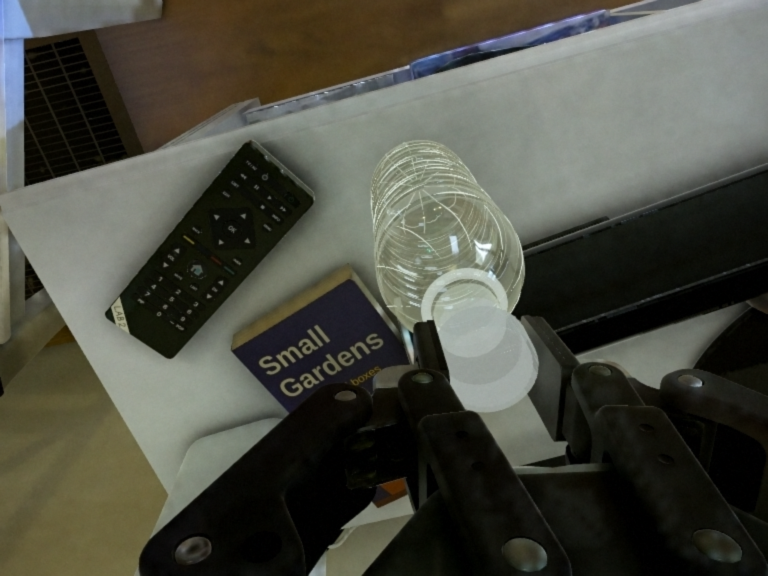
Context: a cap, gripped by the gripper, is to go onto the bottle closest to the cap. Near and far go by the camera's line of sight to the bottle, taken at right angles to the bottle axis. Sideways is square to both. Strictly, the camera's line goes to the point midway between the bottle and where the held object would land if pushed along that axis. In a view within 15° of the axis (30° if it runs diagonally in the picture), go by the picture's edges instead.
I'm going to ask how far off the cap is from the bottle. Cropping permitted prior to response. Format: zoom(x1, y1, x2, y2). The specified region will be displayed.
zoom(420, 260, 600, 440)
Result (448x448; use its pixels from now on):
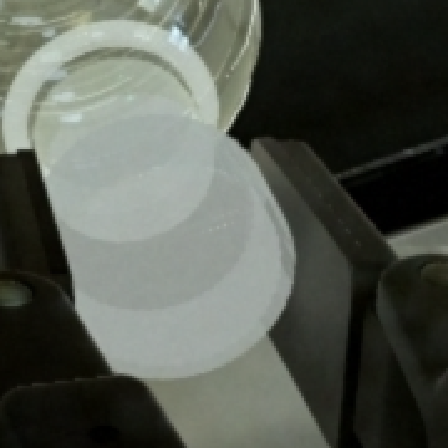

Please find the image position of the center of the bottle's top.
(129, 169)

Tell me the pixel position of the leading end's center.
(149, 221)

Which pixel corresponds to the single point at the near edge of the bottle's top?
(102, 98)

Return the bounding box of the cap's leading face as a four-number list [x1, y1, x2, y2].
[31, 112, 268, 322]

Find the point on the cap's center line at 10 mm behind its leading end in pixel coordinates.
(165, 262)

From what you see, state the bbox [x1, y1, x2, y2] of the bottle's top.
[43, 93, 215, 242]

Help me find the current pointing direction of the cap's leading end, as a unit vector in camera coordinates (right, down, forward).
[-0.02, -0.38, 0.93]

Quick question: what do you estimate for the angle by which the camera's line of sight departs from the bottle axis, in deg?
32°

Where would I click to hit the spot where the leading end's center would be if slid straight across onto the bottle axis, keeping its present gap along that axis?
(160, 253)

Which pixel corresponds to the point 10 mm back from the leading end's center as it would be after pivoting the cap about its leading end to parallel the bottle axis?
(167, 267)

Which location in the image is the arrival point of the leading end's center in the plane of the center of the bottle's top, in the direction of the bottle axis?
(119, 139)

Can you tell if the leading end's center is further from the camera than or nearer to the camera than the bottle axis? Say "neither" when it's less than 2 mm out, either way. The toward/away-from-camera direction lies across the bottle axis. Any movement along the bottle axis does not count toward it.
Nearer

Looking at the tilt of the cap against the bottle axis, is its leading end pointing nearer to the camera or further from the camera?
Further
